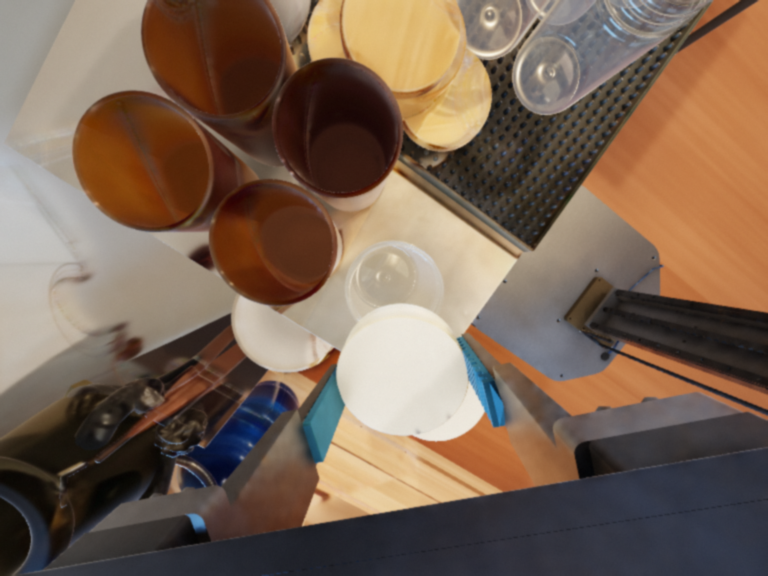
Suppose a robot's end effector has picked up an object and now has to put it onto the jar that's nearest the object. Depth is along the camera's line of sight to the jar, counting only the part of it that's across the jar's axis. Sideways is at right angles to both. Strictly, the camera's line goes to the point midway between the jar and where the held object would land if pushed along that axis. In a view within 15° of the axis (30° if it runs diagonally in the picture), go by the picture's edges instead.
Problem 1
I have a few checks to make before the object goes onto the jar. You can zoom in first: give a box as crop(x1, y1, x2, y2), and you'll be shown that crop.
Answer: crop(220, 170, 530, 480)
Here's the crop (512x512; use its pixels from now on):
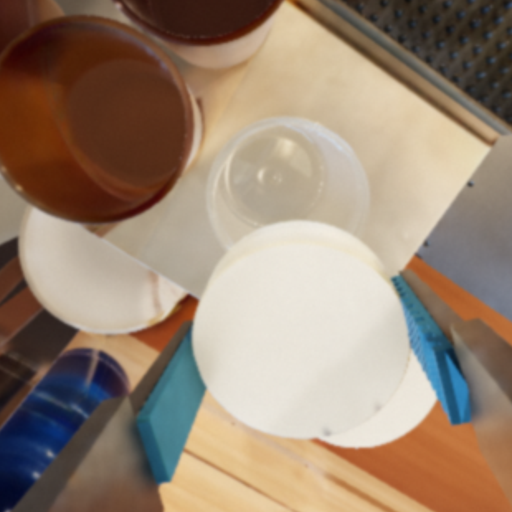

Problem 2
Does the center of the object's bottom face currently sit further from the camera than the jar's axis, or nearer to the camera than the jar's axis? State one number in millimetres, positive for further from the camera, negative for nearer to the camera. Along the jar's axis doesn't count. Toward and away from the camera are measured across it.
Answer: 30.7
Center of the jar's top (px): (291, 205)
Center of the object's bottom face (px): (299, 311)
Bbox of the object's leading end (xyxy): [206, 220, 394, 393]
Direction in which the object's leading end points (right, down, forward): [0.05, -0.21, 0.98]
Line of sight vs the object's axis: 27°

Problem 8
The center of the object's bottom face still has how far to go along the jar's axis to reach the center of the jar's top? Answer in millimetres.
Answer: Hard to tell from nearly end-on: about 0 to 15 mm. A side view would settle it.
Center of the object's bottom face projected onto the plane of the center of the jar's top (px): (294, 295)
